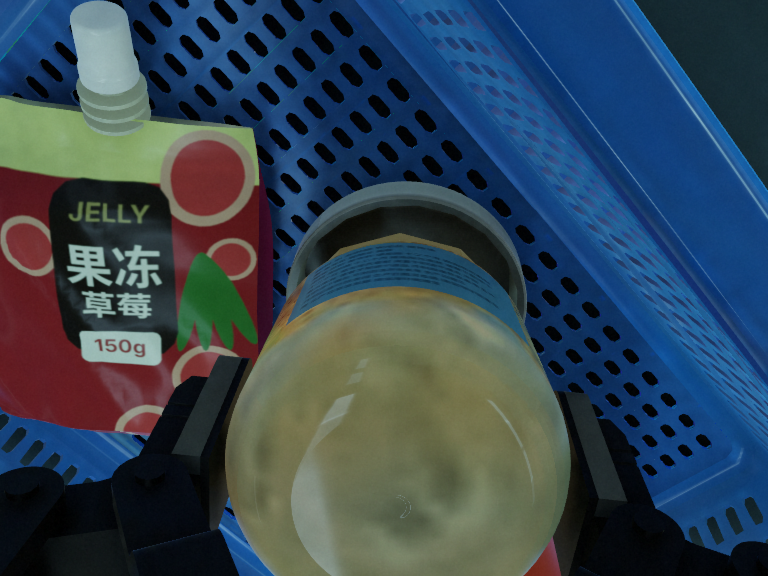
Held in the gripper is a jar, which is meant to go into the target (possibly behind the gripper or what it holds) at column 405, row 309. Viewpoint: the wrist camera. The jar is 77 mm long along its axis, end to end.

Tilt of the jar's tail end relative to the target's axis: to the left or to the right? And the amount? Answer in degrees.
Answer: right, 0.9 deg
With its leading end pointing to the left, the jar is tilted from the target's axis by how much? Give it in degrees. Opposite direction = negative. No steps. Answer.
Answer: 0.9
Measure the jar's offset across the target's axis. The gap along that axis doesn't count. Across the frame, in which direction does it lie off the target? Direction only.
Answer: left
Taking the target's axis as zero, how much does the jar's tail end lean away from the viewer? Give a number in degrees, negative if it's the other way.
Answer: -11.3
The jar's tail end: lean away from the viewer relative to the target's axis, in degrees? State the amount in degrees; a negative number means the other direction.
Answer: -11.3
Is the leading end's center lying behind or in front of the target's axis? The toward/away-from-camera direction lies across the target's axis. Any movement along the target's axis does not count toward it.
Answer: behind
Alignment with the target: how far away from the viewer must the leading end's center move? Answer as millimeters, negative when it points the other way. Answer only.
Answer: -3.4
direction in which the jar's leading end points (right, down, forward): [0.03, -0.30, 0.95]
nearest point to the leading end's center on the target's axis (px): [403, 335]
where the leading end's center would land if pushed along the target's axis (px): [401, 318]
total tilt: 11.4 deg
